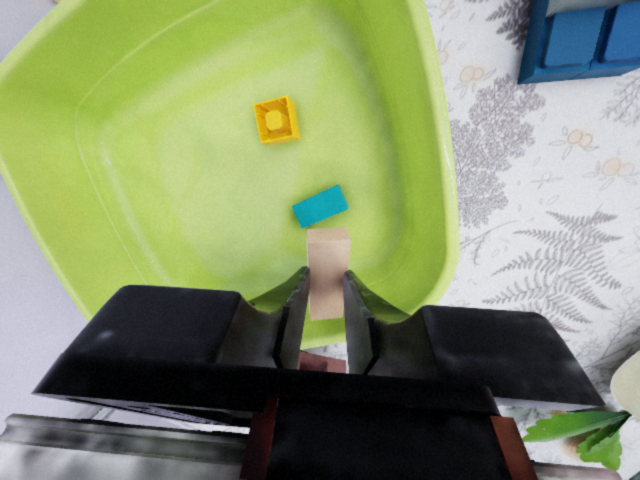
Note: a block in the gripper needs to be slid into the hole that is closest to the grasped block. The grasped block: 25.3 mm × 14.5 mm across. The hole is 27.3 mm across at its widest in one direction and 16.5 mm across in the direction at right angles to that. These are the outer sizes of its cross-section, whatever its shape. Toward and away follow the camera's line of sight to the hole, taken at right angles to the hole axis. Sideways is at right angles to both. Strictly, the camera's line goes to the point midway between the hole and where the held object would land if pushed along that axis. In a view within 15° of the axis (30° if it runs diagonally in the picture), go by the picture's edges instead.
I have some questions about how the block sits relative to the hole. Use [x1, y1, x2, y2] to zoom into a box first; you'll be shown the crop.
[180, 190, 440, 450]
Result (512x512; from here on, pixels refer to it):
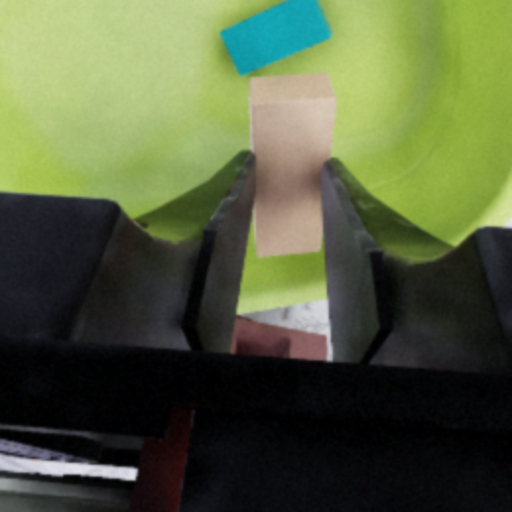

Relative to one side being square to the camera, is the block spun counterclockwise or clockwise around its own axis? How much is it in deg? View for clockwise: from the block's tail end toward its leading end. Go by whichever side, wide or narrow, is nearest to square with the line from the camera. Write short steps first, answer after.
Across its leading end, its midline runs from (255, 242) to (317, 237)
Square to the camera, that would run from (255, 238) to (318, 241)
So it's rolled about 9° counterclockwise
Answer: counterclockwise, 9 deg

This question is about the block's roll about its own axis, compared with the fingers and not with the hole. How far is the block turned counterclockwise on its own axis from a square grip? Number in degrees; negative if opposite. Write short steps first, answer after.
Across its leading end, its midline runs from (255, 242) to (317, 237)
Square in the fingers, that would run from (255, 238) to (318, 241)
So it's rolled about 10° counterclockwise
Answer: 10

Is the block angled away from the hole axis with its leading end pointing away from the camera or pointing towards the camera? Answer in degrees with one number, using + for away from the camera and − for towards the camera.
6

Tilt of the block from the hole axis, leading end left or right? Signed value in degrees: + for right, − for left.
11

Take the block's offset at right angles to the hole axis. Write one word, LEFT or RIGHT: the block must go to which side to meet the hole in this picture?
RIGHT

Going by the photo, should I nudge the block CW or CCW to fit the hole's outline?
Nudge it 11° CW.

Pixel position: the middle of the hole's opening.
(263, 349)

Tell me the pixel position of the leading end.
(286, 239)

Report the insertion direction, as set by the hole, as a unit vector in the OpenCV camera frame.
[-0.22, 0.80, 0.56]

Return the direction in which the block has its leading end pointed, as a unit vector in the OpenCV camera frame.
[-0.01, 0.80, 0.59]

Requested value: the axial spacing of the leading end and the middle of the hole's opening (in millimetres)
79.6 mm

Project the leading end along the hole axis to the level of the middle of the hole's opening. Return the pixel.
(248, 337)

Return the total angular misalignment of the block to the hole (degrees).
13 deg
